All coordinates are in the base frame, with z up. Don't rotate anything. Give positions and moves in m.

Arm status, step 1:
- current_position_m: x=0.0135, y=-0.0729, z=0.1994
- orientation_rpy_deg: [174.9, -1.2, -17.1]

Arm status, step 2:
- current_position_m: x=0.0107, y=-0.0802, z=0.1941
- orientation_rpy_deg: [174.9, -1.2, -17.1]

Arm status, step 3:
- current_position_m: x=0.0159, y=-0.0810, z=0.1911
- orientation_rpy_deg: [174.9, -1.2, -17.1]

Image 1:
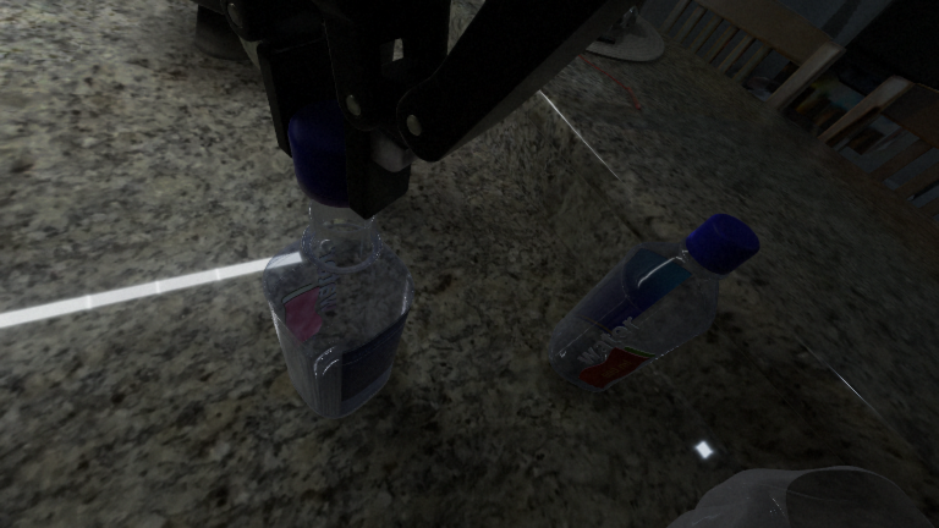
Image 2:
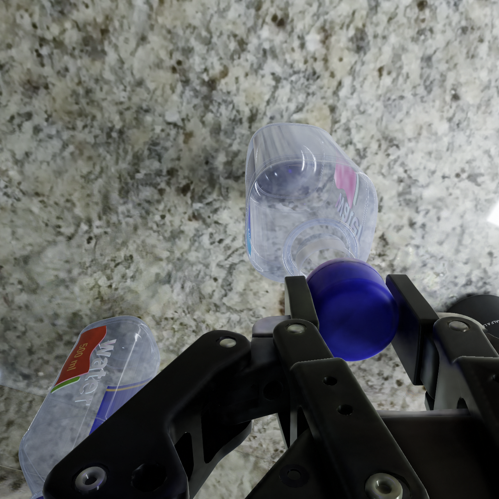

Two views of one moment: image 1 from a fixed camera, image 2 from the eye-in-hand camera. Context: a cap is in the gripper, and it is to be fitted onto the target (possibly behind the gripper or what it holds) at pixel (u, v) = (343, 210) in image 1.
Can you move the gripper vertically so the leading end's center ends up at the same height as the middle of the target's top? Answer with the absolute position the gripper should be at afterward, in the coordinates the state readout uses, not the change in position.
x=0.0159, y=-0.0810, z=0.1778
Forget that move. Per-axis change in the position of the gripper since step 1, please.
x=0.0024, y=-0.0081, z=-0.0083
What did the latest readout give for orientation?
[174.9, -1.2, -17.1]
